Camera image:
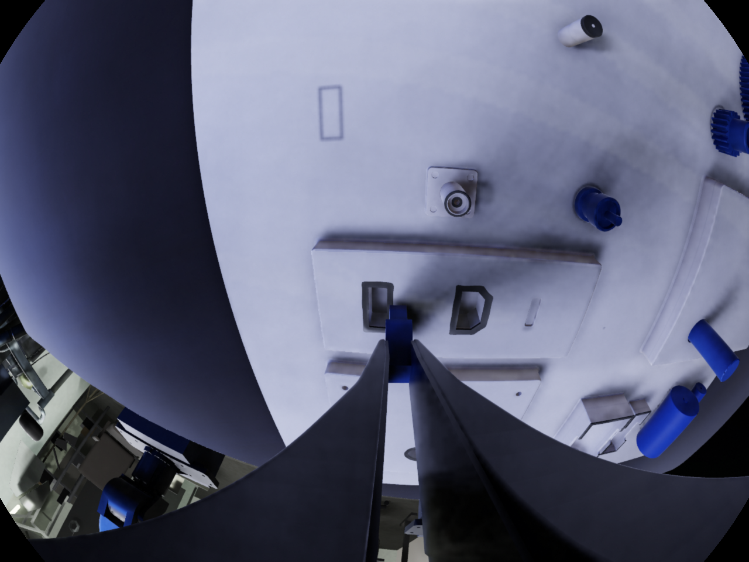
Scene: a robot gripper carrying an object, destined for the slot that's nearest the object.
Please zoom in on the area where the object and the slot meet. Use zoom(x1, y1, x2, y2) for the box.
zoom(310, 270, 470, 430)
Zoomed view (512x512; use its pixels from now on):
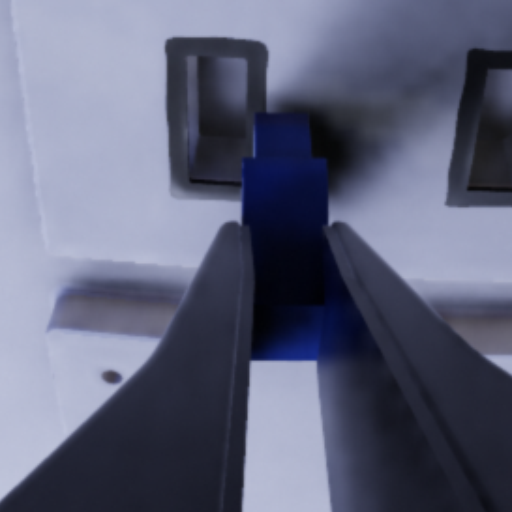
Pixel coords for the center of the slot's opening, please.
(216, 124)
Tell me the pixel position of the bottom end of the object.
(278, 169)
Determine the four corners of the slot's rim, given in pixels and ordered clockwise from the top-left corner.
(184, 54), (248, 58), (245, 187), (187, 183)
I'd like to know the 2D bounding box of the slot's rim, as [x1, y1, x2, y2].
[184, 54, 248, 187]
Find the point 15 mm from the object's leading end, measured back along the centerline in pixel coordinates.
(281, 257)
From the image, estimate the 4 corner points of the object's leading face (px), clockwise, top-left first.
(254, 112), (308, 113), (300, 221), (251, 220)
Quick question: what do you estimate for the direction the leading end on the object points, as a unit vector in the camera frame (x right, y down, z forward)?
[0.03, -0.56, 0.83]
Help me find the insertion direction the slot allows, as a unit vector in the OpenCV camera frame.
[0.12, -0.49, 0.86]
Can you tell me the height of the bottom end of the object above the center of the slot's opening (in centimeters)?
0.11 cm
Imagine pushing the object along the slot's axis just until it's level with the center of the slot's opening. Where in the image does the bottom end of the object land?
(279, 164)
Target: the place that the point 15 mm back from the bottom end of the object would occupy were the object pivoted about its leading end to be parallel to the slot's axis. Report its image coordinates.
(271, 250)
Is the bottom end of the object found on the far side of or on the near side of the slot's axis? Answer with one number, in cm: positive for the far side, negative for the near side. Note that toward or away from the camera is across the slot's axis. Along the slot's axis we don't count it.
0.49
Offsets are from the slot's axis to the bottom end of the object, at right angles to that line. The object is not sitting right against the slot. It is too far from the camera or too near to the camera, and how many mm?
Too far from the camera, by 4.9 mm.
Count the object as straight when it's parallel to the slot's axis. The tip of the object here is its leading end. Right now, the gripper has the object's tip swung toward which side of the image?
Left
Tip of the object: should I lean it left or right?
Right.
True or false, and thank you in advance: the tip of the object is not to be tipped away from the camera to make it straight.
False
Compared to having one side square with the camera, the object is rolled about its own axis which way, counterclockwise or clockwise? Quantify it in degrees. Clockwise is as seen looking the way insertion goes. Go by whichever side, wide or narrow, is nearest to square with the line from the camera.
clockwise, 4°
